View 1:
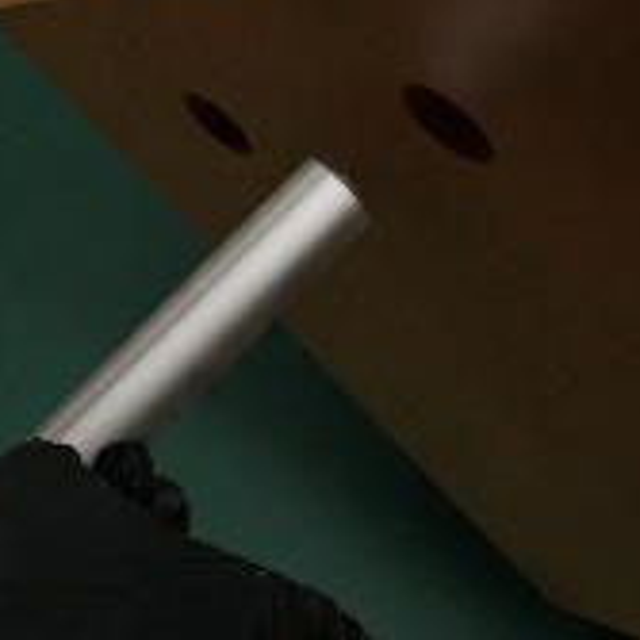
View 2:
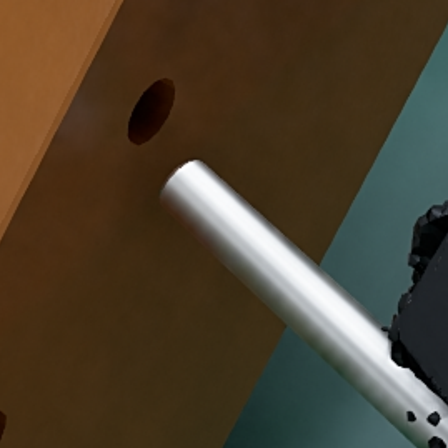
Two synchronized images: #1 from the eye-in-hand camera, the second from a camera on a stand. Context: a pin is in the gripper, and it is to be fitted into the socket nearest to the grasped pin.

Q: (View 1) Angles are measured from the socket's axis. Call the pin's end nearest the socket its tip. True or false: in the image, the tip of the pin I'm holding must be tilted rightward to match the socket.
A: False

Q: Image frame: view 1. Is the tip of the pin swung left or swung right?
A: It's swung right.

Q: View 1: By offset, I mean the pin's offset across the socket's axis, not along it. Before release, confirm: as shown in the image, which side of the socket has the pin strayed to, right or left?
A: Left

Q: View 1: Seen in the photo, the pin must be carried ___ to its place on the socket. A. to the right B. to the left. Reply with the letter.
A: A

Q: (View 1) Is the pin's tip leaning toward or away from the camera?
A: It's leaning toward the camera.

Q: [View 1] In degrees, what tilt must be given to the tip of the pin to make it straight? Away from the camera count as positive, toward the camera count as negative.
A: +10°

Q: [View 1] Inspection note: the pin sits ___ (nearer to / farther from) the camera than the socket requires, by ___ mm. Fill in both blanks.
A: Farther from, 4.0 mm

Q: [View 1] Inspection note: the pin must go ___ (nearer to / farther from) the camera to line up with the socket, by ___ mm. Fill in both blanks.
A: Nearer to, 4.0 mm

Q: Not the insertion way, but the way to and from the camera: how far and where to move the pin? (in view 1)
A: 4.0 mm closer to the camera
